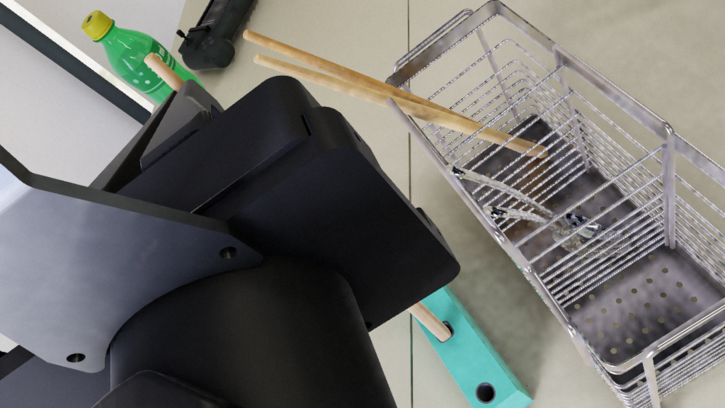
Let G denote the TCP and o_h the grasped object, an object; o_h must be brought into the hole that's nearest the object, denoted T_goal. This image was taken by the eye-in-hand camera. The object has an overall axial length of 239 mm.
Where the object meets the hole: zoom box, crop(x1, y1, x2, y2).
crop(390, 280, 490, 380)
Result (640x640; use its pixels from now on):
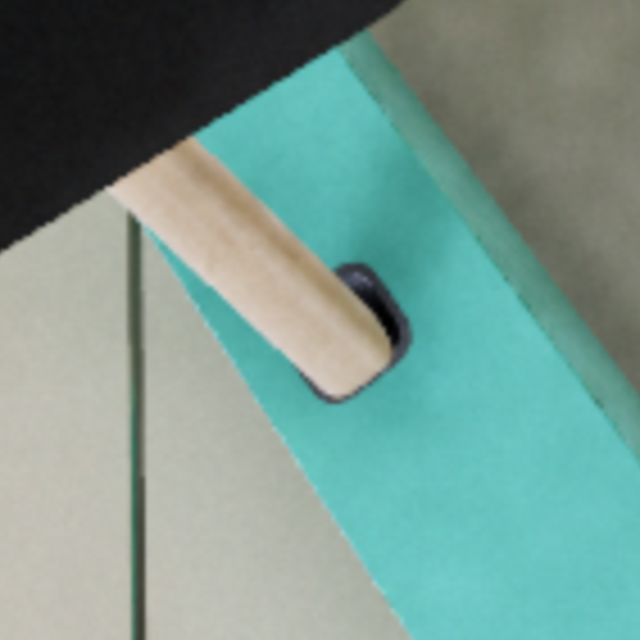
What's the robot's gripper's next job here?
Swing the object's tail end 4 deg right and 9 deg down in the image, pivoting on its leading end. Move the object 1.7 mm left and 3.1 mm up in the image. Then slide it straight in.
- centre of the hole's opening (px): (343, 332)
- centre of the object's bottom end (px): (349, 351)
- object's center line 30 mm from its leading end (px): (215, 225)
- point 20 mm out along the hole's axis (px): (270, 279)
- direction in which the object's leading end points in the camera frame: [0.52, 0.56, 0.64]
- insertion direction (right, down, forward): [0.48, 0.44, 0.76]
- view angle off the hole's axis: 25 deg
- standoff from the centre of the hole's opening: 3.7 mm
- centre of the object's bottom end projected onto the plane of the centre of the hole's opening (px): (362, 360)
